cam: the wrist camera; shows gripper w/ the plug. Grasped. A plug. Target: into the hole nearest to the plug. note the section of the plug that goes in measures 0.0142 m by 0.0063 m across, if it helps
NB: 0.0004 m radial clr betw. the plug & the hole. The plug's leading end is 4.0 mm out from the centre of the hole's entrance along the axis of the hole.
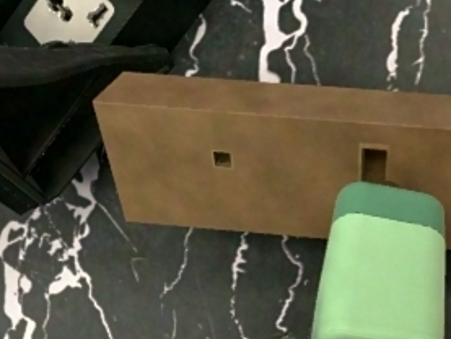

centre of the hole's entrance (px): (373, 171)
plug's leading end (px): (383, 198)
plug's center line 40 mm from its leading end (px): (373, 310)
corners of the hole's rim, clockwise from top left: (361, 147), (387, 149), (384, 193), (360, 192)
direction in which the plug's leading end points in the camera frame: [0.09, -0.70, 0.71]
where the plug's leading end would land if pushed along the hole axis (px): (384, 190)
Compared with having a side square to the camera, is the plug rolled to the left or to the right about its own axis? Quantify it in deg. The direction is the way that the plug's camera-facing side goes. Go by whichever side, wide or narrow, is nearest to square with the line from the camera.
right, 8°
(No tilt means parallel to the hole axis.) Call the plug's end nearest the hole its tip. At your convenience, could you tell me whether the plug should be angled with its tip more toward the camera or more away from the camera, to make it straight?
Away
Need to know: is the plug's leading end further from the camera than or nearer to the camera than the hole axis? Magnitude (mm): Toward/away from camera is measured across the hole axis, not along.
further, 6.2 mm
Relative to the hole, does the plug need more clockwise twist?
No.
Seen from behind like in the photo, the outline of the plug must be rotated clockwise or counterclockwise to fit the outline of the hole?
counterclockwise
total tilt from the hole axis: 7°
